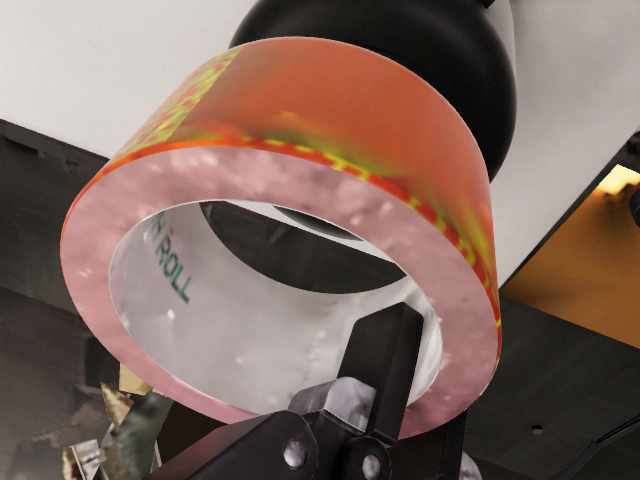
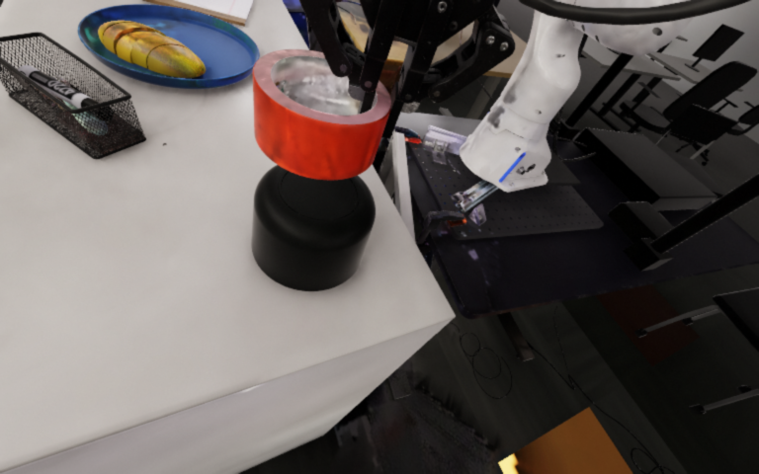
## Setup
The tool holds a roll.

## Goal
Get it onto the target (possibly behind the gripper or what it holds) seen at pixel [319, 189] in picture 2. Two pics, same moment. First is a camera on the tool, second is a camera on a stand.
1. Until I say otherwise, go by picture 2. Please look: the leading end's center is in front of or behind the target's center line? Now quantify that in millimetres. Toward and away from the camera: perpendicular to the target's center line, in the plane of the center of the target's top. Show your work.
Picture 2: leading end at [317, 140], target at [319, 189]
Picture 1: leading end at [315, 205], target at [351, 146]
Let g be the gap along the axis, d the offset away from picture 2's camera, and s the offset to the right in picture 2
s ≈ -8.9 mm
In picture 2 it looks 39.7 mm out along the axis: 0.72 g + 0.69 d + 0.01 s = 39.7
In picture 1 it looks 19.4 mm out along the axis: 0.54 g - 0.75 d + 0.39 s = 19.4
Solving: g = 50.0 mm, d = 5.5 mm
Answer: 5.5 mm behind
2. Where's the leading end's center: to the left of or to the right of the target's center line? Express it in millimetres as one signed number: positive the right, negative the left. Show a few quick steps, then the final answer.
Leading end at [317, 140], target at [319, 189]
Gap along the axis ≈ 50.0 mm
Pushed straight on, it lands at [310, 183]
Its miss has a component of 9.5 px to the left
Scale that way ≈ 1.08 px/mm
Offset = 9.5 / 1.08 = 8.8 mm
Answer: -8.8
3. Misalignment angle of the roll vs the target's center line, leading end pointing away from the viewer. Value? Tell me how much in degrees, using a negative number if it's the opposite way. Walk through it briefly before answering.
If it were straight, the roll would be seen about 55° from end-on
It's seen about 55° from end-on
Its rear end leans 55 - 55 = 0°
Answer: 0
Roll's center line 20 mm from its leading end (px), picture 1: [299, 250]
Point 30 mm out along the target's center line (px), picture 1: [337, 193]
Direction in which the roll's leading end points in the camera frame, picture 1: [0.20, -0.65, 0.73]
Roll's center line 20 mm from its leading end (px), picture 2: [321, 118]
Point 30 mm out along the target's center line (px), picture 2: [324, 164]
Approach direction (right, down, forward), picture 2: [-0.28, 0.60, 0.75]
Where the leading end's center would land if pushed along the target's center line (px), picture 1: [343, 122]
